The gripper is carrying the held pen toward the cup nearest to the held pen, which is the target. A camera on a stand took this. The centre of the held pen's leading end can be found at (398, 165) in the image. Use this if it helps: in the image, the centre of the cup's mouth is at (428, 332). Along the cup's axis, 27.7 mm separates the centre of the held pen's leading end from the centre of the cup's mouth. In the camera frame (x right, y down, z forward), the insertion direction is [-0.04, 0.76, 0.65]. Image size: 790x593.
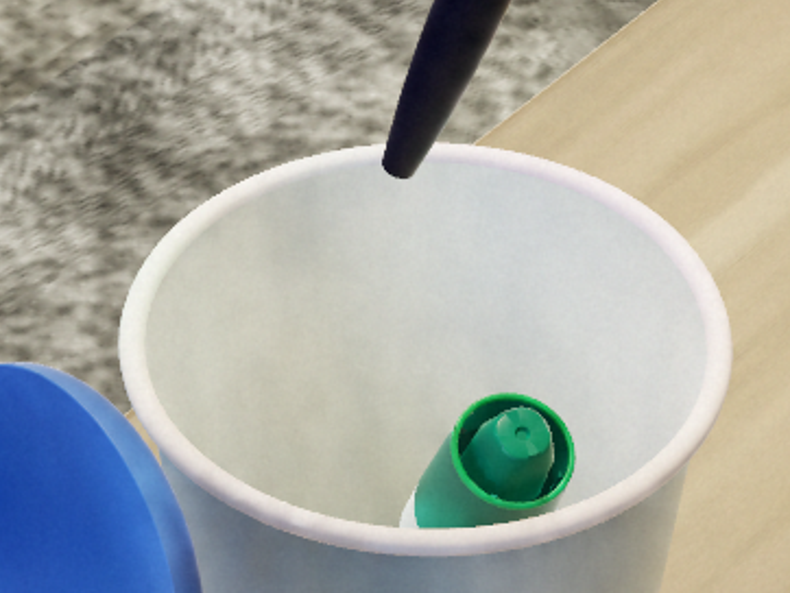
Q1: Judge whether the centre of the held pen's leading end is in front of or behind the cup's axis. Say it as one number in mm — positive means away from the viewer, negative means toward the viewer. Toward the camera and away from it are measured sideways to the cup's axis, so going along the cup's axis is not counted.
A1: +4

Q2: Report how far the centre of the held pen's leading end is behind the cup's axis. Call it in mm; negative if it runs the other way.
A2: +4

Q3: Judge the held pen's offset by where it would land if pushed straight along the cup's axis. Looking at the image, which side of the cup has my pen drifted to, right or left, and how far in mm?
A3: Left, 5 mm

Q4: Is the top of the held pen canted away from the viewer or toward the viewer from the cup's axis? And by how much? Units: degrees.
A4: toward, 8°

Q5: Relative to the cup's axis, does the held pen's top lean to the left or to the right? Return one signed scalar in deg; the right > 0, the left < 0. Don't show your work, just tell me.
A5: +16

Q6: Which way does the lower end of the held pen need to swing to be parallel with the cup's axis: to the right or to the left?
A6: right

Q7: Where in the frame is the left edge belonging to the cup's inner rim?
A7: (141, 325)

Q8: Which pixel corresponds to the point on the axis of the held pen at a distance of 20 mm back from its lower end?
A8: (441, 70)

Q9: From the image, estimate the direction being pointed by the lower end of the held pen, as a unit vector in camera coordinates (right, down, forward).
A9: [-0.31, 0.63, 0.71]

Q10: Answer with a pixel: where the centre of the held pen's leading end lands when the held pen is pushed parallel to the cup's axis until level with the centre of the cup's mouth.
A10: (395, 314)

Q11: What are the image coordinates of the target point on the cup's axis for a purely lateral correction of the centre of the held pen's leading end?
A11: (432, 183)
